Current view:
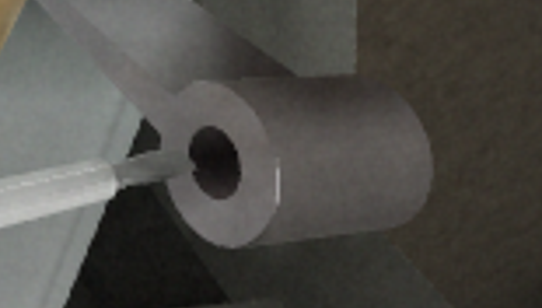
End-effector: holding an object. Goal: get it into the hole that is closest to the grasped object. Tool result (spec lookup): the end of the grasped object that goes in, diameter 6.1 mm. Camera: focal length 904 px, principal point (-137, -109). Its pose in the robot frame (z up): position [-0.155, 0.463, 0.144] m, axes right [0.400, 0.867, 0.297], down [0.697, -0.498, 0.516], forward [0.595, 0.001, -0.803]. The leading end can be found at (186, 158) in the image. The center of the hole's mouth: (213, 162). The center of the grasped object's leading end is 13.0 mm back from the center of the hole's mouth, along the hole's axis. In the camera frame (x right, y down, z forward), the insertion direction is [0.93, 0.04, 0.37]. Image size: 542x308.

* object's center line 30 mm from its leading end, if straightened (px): (21, 172)
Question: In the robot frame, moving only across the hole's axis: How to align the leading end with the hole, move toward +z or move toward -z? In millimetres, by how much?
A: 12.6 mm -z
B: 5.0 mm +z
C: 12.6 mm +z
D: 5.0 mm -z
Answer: D
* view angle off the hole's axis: 48°
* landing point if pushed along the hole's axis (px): (250, 153)
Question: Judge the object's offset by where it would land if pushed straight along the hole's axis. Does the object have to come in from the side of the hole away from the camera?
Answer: No
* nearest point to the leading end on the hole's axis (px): (151, 167)
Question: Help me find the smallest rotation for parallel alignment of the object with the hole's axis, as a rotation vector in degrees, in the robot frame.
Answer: [5, -4, -2]
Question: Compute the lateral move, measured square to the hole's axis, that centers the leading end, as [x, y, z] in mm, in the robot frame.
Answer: [5.7, -4.5, -5.0]
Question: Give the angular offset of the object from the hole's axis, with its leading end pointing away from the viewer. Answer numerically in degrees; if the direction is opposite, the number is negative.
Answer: 2
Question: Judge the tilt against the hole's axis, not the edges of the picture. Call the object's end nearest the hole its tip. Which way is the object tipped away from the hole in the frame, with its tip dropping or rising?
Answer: rising
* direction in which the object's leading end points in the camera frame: [0.90, -0.04, 0.44]
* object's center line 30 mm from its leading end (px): (30, 195)
